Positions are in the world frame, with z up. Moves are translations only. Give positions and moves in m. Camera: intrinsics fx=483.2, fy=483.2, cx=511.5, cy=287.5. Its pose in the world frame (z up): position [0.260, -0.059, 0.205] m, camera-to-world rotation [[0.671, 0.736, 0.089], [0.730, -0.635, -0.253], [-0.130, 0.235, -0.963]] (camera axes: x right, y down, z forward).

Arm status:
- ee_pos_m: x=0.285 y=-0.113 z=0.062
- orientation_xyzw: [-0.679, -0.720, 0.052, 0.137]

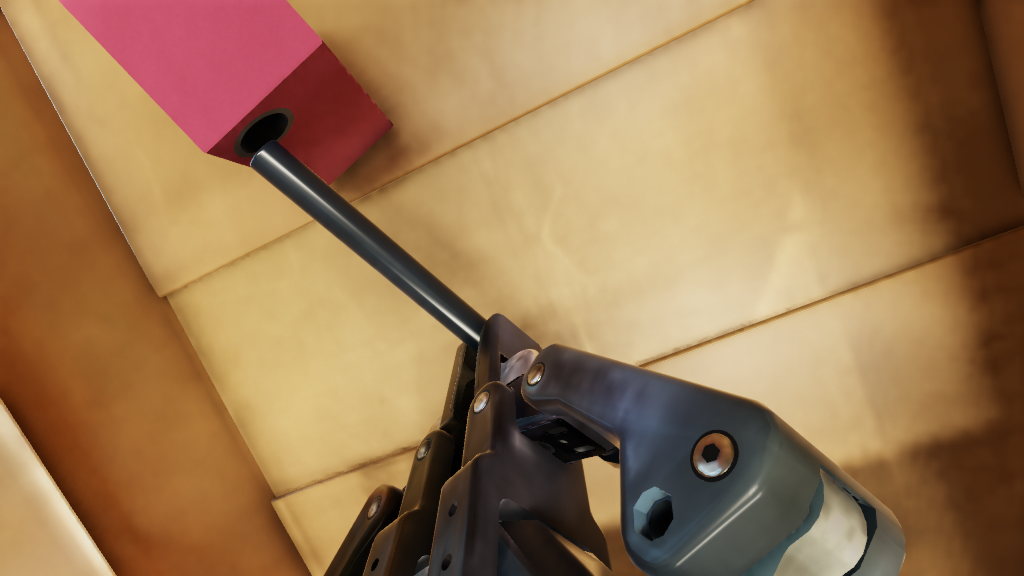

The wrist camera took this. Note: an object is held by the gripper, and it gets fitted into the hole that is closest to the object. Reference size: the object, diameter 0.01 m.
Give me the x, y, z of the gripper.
x=0.285 y=-0.113 z=0.062
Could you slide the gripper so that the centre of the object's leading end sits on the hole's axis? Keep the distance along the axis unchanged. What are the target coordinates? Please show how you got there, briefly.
Now at x=0.285 y=-0.113 z=0.062
Move by x=0.000 y=0.005 z=0.000
x: 0.285 + 0.000 = 0.285
y: -0.113 + 0.005 = -0.108
z: 0.062 + 0.000 = 0.062
So: x=0.285 y=-0.108 z=0.062
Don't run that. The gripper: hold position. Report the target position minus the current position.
x=0.000 y=0.000 z=0.000
